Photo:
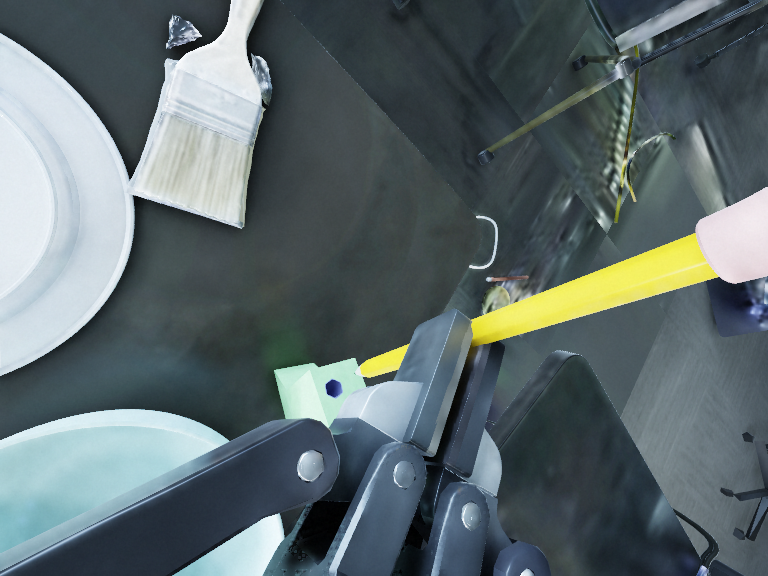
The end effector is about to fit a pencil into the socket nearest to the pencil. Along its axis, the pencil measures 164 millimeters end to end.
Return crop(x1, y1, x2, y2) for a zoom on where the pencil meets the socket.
crop(320, 320, 420, 420)
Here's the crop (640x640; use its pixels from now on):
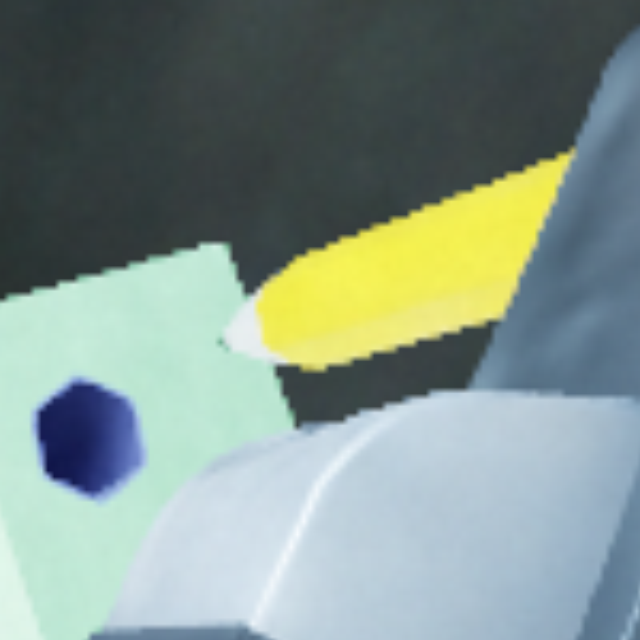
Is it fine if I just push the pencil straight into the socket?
No. Swing the pencil's rear end 3° to the right and 12° toward the top of the picture, pivoting on its leading end. Then slide it straight in.
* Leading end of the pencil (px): (222, 342)
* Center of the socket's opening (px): (89, 438)
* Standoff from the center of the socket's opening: 23.6 mm
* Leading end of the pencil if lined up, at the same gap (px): (222, 343)
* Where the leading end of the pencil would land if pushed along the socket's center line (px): (89, 437)
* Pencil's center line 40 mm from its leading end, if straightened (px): (517, 130)
